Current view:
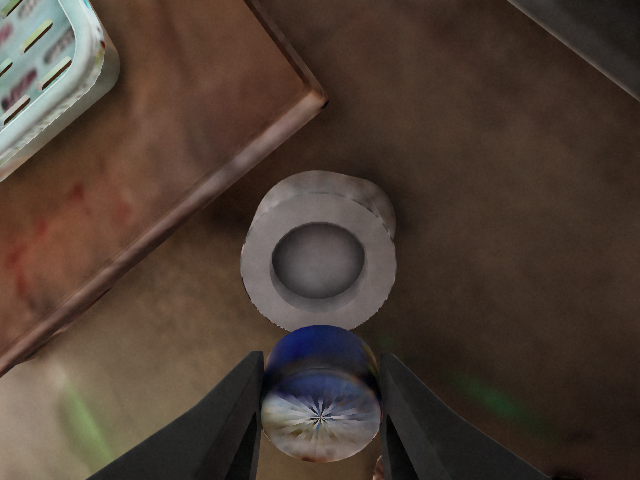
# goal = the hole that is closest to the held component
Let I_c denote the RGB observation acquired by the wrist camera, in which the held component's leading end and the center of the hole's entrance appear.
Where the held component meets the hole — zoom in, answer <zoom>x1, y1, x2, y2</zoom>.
<zoom>140, 200, 420, 480</zoom>
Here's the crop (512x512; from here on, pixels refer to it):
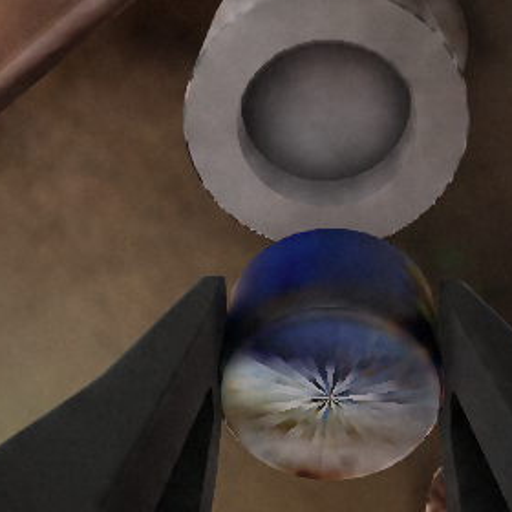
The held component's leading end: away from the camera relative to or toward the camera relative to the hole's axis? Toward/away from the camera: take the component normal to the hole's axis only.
Away
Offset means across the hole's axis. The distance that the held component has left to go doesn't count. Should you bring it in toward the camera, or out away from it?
In toward the camera
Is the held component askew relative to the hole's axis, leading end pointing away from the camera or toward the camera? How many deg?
Toward, 1°
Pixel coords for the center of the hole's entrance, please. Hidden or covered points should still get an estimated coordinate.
(327, 125)
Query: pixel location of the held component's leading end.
(331, 317)
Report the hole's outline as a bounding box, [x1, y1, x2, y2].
[236, 39, 417, 205]
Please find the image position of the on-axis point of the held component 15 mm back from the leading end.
(331, 391)
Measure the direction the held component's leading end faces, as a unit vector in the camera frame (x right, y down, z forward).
[0.00, -0.36, 0.93]
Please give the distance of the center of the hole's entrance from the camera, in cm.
14.1 cm
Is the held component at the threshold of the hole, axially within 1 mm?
No
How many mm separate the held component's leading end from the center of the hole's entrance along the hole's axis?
29.3 mm
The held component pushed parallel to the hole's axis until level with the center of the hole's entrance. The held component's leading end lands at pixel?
(327, 216)
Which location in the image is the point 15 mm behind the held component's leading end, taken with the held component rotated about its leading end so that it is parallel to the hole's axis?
(334, 389)
